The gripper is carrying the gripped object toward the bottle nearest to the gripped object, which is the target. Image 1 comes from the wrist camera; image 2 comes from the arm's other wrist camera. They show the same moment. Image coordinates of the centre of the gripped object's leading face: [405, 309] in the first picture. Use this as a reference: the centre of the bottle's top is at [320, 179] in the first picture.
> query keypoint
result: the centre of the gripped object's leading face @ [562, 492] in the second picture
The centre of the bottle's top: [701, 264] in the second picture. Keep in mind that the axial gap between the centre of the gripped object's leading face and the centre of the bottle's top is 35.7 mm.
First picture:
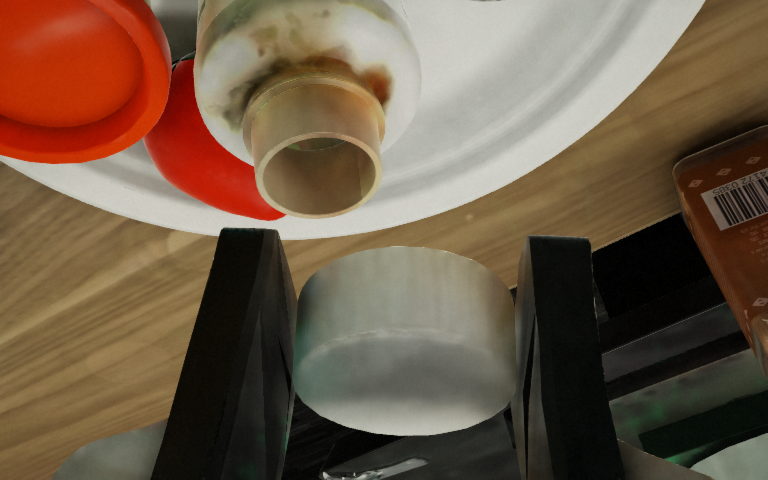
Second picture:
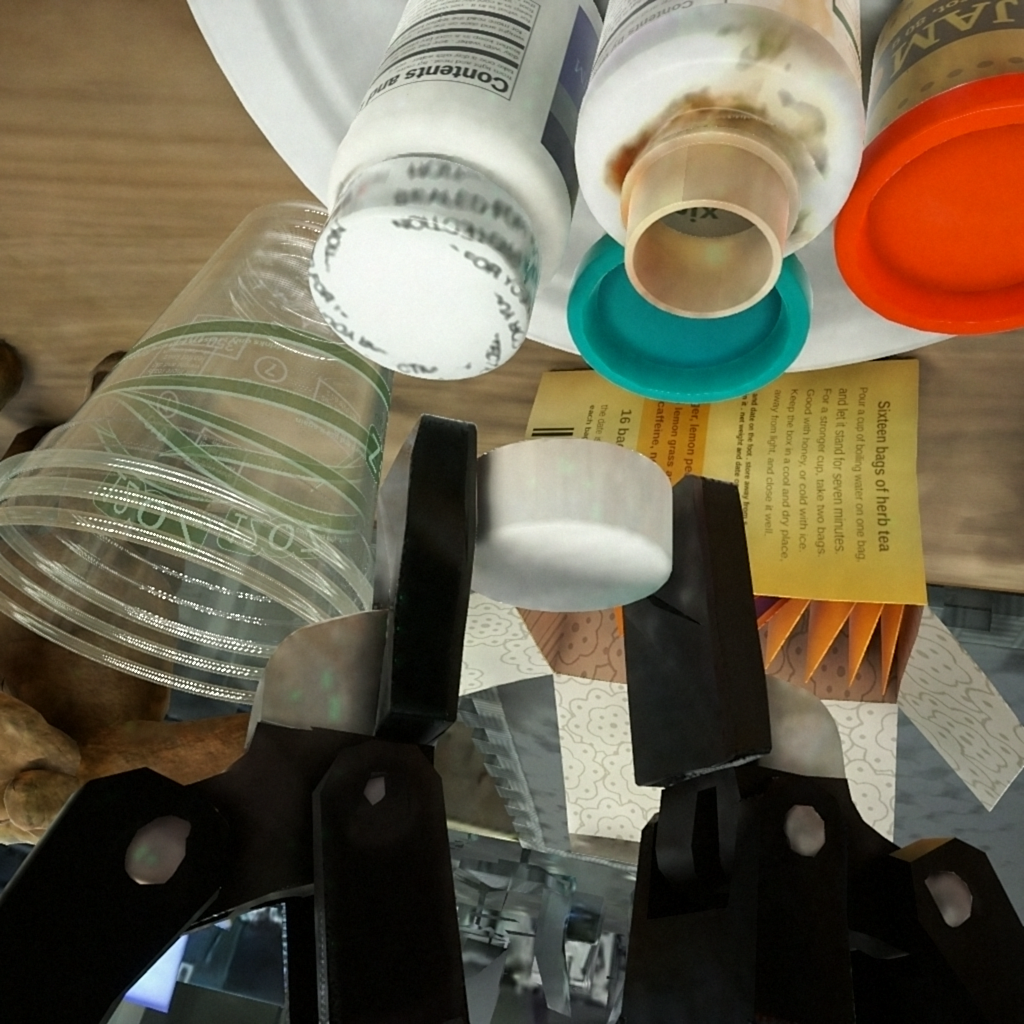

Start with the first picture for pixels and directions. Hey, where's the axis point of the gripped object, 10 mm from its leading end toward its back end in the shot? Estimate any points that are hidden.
[404, 380]
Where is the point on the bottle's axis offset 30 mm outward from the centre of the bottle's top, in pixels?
[338, 330]
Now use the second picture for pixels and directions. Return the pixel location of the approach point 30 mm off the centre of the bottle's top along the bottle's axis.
[678, 435]
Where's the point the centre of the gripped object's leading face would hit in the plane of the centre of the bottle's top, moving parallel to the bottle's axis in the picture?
[604, 292]
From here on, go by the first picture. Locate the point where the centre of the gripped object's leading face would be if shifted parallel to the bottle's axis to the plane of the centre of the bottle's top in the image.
[368, 119]
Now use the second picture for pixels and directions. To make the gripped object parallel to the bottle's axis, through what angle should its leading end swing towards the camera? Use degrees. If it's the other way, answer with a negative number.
-4
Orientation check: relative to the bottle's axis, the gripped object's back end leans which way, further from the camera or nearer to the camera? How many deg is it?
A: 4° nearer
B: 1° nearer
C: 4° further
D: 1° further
C
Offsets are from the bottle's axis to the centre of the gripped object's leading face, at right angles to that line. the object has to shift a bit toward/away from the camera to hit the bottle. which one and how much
toward, 7.9 mm
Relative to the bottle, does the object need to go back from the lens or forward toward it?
Forward toward the lens, 7.9 mm.
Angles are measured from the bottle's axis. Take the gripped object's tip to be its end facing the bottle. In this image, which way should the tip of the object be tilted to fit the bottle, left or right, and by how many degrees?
Right, 9 degrees
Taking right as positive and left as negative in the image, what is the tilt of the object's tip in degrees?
-9°
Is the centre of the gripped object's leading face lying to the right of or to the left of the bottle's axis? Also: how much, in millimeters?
left, 12.9 mm
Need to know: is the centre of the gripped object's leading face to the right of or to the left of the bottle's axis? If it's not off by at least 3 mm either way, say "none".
left
